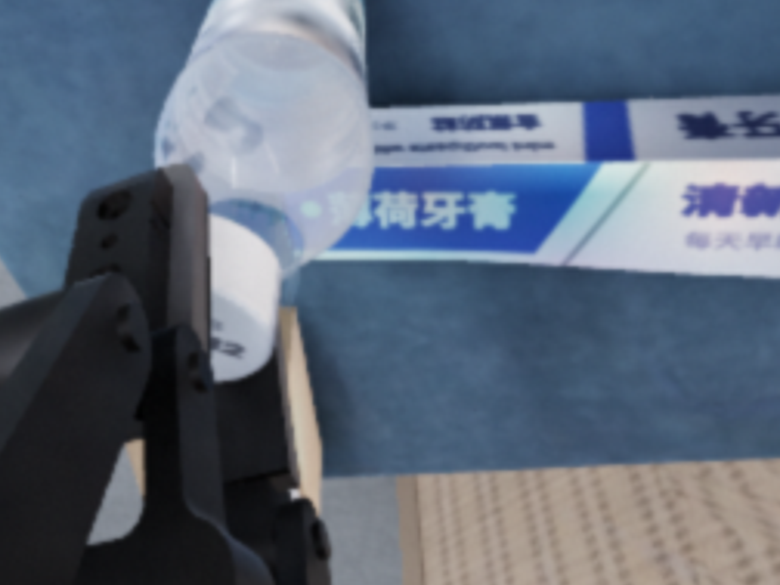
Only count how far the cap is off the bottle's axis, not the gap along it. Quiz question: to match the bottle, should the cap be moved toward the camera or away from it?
Away from it
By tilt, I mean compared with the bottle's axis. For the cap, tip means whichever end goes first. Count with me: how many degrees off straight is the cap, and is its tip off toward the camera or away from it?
7.1 degrees, toward the camera.
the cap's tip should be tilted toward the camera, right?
no
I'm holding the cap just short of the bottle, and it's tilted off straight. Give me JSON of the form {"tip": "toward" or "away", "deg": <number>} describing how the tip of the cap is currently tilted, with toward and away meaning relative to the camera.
{"tip": "toward", "deg": 7.1}
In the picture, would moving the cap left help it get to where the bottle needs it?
No
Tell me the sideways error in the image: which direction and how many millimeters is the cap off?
Left, 7.8 mm
